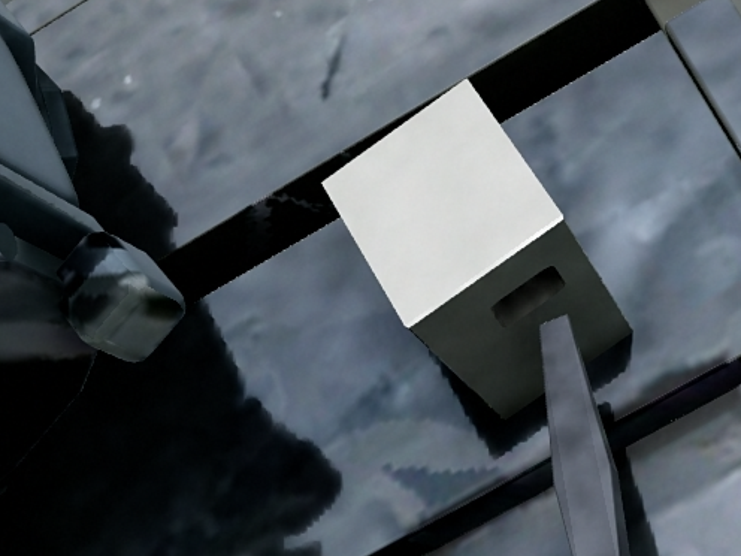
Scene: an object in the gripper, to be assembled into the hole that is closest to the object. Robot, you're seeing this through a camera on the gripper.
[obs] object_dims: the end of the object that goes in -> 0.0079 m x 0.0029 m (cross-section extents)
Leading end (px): [553, 320]
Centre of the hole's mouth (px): [528, 297]
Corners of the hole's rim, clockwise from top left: [486, 309], [552, 263], [567, 285], [504, 329]
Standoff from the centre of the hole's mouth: 4.2 mm
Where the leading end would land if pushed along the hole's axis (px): [541, 301]
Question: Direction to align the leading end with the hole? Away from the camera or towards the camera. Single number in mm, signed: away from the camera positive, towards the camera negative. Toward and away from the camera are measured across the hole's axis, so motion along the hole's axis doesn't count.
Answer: -3.1
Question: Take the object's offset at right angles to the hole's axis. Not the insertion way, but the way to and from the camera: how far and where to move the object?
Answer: 3.1 mm closer to the camera
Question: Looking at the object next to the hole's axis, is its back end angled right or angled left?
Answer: Left
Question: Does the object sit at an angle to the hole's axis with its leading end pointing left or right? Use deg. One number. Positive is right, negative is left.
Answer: 17
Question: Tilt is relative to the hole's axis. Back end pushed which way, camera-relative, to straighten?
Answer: Away from the camera.
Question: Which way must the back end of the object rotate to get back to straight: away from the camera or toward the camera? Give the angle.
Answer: Away from the camera, 9°
